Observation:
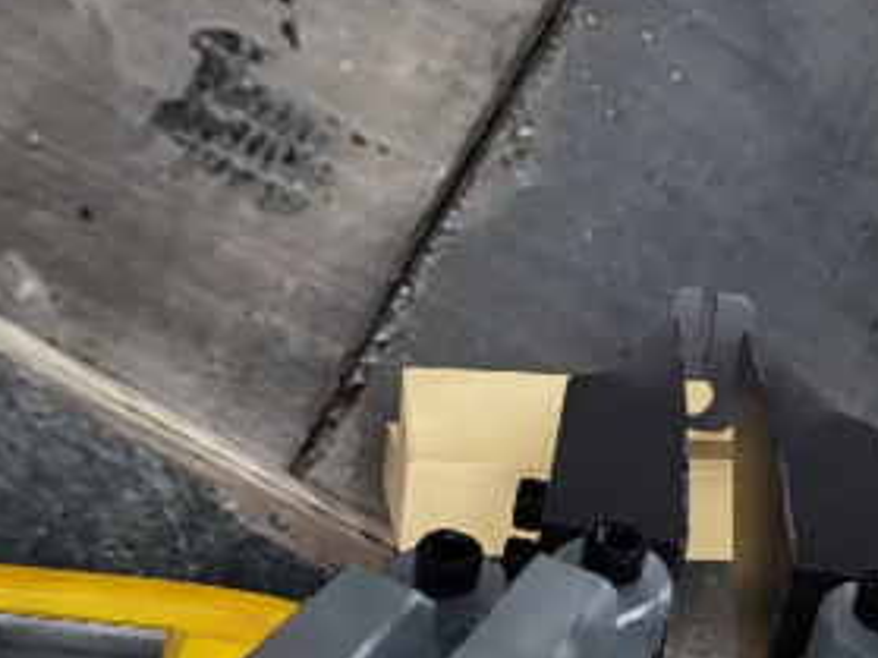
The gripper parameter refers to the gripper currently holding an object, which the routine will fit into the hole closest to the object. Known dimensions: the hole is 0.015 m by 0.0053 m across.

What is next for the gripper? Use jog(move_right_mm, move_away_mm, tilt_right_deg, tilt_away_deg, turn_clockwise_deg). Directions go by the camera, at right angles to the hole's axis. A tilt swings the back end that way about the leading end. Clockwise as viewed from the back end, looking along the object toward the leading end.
jog(1.0, 0.2, -1, -6, -12)
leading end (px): [689, 428]
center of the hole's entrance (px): [693, 448]
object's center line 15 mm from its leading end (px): [709, 322]
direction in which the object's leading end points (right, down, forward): [-0.16, 0.95, 0.26]
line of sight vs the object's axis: 69°
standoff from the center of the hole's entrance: 3 mm
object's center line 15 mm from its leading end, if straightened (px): [707, 325]
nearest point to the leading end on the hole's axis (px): [696, 428]
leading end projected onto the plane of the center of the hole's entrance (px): [685, 448]
